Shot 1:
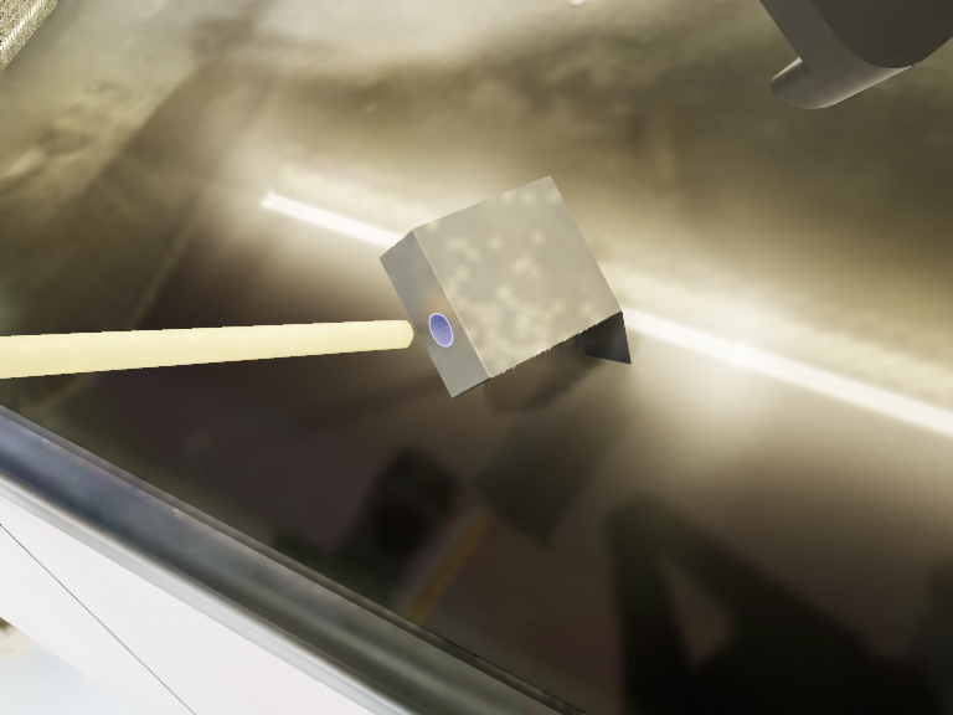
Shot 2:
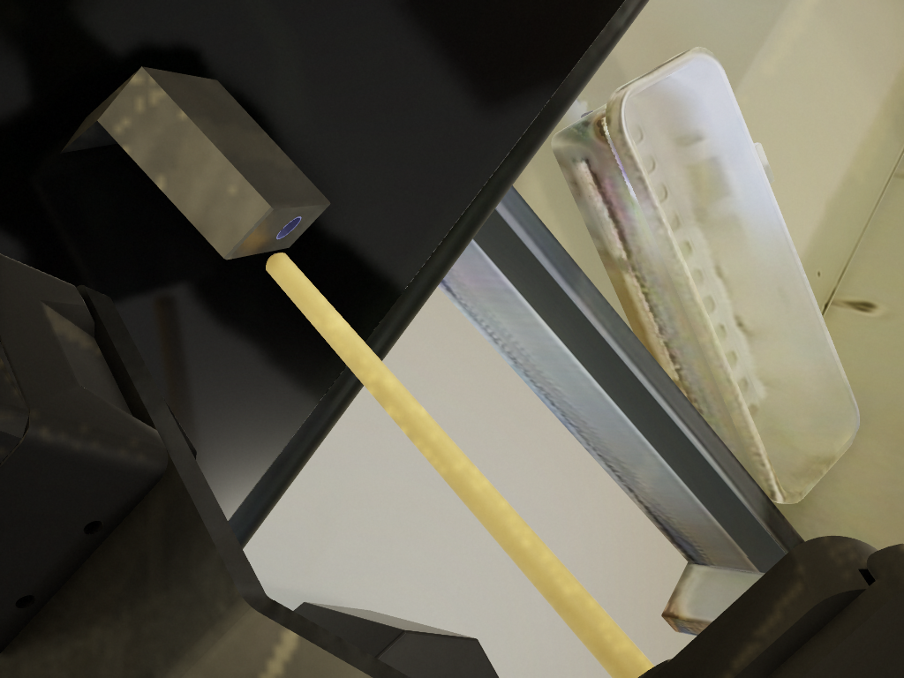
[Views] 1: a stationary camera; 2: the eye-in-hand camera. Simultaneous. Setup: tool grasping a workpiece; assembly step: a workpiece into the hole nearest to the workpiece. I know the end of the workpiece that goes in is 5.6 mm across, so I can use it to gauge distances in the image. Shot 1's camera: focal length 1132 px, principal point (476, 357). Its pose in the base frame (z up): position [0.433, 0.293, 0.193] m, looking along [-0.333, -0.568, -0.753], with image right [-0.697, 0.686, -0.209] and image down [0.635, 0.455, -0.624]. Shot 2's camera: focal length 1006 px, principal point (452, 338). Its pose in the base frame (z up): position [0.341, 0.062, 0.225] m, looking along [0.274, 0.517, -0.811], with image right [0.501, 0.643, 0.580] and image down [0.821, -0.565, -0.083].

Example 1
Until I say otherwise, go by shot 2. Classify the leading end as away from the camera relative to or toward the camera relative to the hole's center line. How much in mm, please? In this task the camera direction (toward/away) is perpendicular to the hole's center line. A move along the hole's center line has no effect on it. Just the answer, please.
toward, 0.2 mm
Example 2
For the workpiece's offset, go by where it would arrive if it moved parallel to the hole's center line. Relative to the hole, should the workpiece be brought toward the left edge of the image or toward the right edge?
It should be brought toward the right edge.
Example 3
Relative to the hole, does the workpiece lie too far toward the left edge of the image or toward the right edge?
It lies too far toward the left edge.
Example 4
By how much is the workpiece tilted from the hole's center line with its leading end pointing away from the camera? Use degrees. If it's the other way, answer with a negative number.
18
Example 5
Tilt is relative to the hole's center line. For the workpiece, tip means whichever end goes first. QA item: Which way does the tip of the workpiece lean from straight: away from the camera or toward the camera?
The tip leans 18° away from the camera.
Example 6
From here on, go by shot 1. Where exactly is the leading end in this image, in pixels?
(408, 333)
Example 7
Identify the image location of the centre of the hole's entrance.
(440, 329)
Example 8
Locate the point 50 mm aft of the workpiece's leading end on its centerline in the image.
(162, 347)
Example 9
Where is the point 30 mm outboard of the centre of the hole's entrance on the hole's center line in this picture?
(313, 389)
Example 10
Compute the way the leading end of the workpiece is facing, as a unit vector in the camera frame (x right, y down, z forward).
[0.78, -0.06, 0.62]
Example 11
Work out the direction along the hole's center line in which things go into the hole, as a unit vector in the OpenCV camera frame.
[0.73, -0.36, 0.59]
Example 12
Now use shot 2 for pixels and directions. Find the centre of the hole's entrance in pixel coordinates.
(288, 228)
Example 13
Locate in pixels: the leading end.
(273, 259)
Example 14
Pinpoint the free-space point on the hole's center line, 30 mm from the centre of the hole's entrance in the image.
(385, 332)
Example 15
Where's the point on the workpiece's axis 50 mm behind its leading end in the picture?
(422, 430)
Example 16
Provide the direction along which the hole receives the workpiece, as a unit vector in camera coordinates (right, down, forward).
[-0.68, -0.73, 0.04]
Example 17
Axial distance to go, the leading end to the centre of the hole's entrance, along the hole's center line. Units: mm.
2.8 mm
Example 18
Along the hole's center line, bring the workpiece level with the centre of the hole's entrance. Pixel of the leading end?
(264, 249)
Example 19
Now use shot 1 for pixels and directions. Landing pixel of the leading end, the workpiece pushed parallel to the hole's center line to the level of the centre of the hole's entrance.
(419, 328)
